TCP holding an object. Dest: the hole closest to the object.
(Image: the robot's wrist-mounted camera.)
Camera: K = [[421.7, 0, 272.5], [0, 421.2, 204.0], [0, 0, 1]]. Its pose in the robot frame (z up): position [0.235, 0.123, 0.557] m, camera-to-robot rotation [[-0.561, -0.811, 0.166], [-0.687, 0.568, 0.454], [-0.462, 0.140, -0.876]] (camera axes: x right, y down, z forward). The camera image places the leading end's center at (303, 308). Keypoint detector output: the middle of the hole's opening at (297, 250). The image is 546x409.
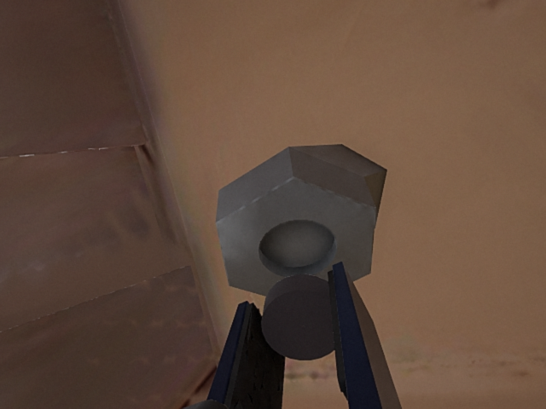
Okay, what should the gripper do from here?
Tilt the object's back end 5° right and 17° away from the camera, pivoting on its leading end. Then guide it straight in.
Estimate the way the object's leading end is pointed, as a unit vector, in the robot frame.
[0.40, 0.17, -0.90]
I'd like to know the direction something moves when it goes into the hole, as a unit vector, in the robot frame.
[0.64, 0.06, -0.77]
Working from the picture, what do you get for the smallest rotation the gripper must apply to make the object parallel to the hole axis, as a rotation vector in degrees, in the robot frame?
[-5, -16, -5]
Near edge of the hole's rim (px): (293, 219)
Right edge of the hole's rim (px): (337, 245)
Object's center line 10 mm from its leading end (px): (303, 325)
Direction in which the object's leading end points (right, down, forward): [0.07, -0.35, 0.93]
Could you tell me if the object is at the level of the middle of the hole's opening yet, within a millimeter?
No
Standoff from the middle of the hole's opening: 29.7 mm
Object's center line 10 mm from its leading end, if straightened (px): (306, 331)
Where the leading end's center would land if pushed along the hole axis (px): (296, 250)
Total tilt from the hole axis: 17°
